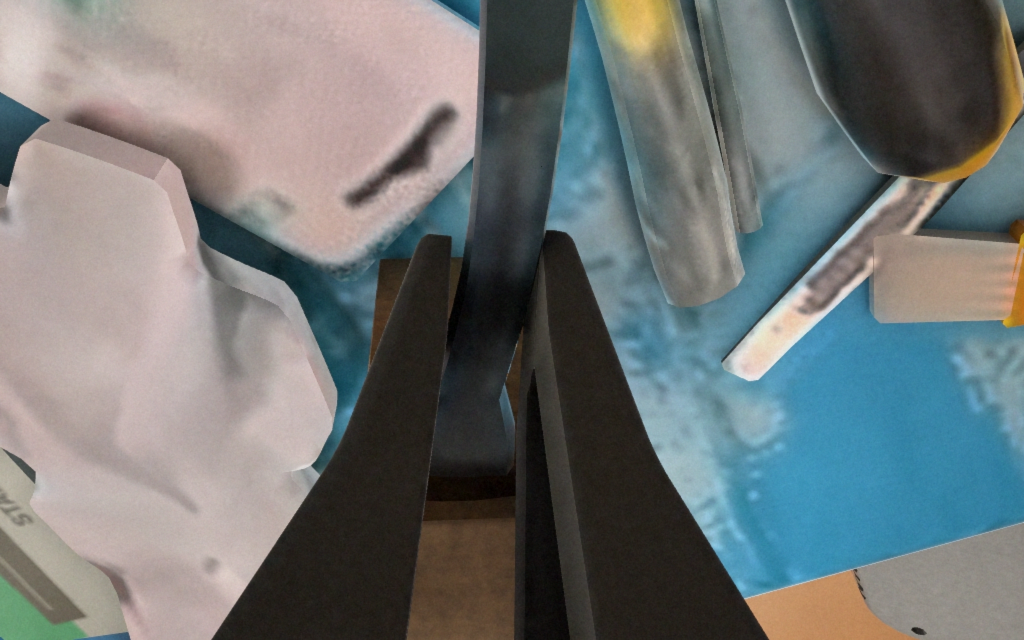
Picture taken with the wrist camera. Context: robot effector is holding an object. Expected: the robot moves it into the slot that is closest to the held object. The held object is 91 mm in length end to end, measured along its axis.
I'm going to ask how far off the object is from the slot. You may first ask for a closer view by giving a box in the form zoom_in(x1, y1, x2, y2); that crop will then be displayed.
zoom_in(60, 0, 660, 600)
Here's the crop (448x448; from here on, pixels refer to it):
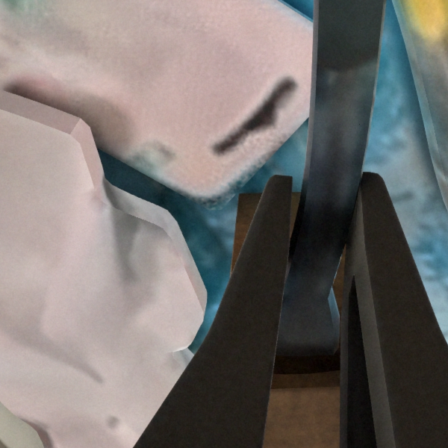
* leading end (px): [295, 343]
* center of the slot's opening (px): [298, 357]
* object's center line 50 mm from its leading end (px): [313, 173]
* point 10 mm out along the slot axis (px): [297, 317]
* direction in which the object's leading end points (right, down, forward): [-0.10, 0.61, 0.79]
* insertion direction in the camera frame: [-0.01, 0.85, 0.53]
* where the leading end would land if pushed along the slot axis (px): [295, 357]
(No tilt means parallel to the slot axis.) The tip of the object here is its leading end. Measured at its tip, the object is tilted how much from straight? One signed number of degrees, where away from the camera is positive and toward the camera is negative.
+21°
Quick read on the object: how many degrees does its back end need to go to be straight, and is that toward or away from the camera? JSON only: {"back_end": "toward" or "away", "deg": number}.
{"back_end": "away", "deg": 21}
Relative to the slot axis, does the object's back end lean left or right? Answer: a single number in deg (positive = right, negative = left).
4
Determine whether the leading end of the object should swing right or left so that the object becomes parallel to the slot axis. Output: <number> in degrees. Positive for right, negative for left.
4
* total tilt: 21 degrees
